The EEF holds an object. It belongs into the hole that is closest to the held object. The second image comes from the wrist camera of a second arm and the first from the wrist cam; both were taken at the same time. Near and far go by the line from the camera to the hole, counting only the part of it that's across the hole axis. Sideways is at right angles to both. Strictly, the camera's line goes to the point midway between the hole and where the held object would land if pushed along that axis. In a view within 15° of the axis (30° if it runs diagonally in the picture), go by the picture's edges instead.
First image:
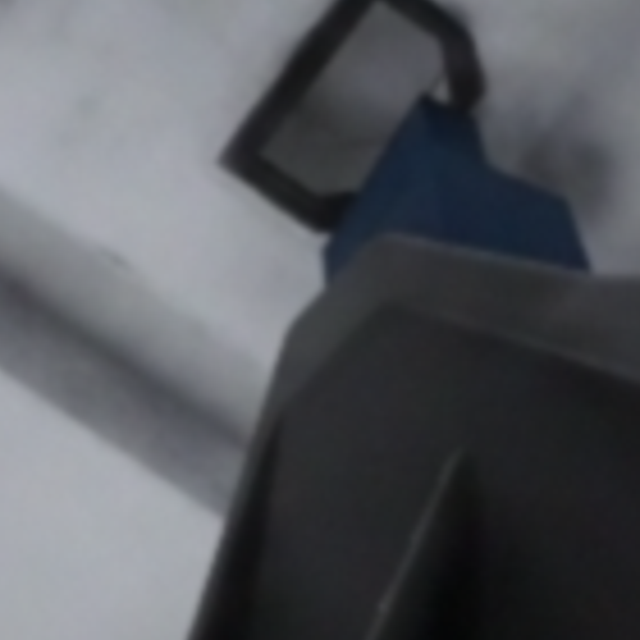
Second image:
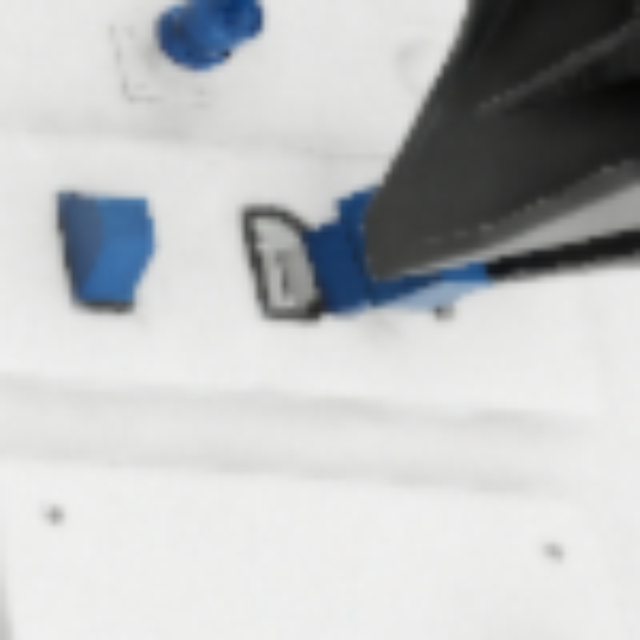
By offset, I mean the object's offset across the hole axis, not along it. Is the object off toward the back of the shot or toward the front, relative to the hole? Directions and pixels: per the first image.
Toward the back
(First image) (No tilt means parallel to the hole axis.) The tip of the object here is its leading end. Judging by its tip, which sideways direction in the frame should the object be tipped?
Right
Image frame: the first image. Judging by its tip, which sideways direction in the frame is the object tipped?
Left
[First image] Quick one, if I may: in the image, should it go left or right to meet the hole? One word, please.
left
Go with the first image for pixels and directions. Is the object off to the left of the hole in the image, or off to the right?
It's off to the right.
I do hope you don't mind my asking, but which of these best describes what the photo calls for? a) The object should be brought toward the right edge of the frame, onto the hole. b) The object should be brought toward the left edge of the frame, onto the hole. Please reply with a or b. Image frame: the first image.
b
